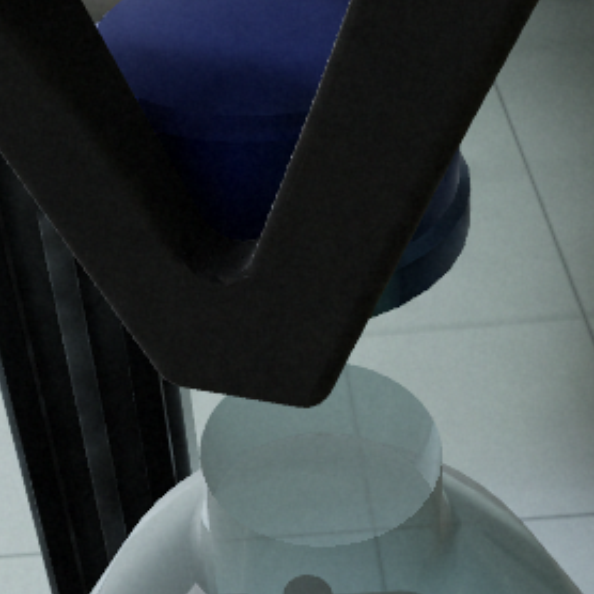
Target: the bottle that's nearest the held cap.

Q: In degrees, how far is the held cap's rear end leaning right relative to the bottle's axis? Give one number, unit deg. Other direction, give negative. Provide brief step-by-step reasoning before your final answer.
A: Bottom at (276, 215)
20 mm back along its center line: (264, 27)
If it were straight, that would be at (263, 37)
The difference has a component of 2.2 px right
At about 11.6 px/mm, that's 2.2 / 11.6 = 0.2 mm
Its rear end leans asin(0.2 / 20) = 1° that way, so its bottom points left
So: +1

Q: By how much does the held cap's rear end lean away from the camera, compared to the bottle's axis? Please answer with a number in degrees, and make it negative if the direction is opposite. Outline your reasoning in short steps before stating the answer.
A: If it were straight, the held cap would be seen about 50° from end-on
It's seen about 55° from end-on
Its rear end leans 55 - 50 = 5° farther from the camera, so its bottom points closer to the camera
So: +5
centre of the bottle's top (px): (319, 447)
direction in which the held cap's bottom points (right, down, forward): [0.12, 0.84, 0.52]
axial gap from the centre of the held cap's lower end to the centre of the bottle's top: 32.8 mm
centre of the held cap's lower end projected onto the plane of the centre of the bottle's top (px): (294, 446)
